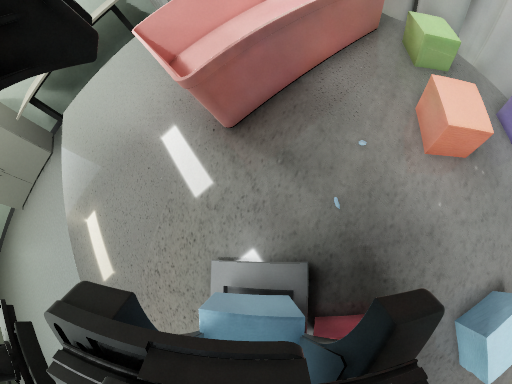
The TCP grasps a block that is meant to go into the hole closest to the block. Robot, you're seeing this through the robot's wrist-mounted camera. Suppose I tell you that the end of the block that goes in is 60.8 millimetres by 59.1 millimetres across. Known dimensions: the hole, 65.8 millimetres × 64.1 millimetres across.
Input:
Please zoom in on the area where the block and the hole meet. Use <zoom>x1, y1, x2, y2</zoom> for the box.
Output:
<zoom>180, 244, 320, 384</zoom>
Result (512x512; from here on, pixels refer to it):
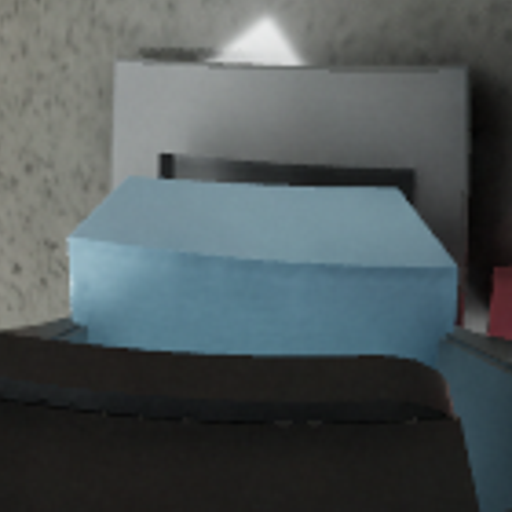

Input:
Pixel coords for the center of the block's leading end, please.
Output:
(258, 304)

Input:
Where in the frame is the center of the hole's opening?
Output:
(279, 283)

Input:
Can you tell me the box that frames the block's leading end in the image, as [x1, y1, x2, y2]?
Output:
[124, 175, 398, 415]

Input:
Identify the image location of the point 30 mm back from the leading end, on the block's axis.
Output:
(256, 352)

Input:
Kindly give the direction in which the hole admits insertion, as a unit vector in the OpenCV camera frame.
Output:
[0.27, 0.28, 0.92]

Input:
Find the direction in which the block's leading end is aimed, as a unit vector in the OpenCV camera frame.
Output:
[-0.01, 0.27, 0.96]

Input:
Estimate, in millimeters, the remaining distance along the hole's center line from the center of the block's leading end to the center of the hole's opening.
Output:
19.3 mm

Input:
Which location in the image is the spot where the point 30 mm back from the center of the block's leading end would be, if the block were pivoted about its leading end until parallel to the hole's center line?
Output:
(212, 347)

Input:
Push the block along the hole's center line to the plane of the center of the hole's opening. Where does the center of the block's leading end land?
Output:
(281, 282)

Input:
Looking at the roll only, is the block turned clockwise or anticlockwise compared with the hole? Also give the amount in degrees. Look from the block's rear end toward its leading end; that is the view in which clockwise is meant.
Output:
clockwise, 1°

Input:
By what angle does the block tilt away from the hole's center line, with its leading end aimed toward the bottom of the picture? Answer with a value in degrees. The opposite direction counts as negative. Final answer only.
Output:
-1

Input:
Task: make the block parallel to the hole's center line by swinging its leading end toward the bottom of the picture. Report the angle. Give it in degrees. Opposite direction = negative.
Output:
1

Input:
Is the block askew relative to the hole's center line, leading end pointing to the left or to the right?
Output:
left

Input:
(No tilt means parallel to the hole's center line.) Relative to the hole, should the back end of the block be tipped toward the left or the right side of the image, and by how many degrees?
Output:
Toward the left side, 16 degrees
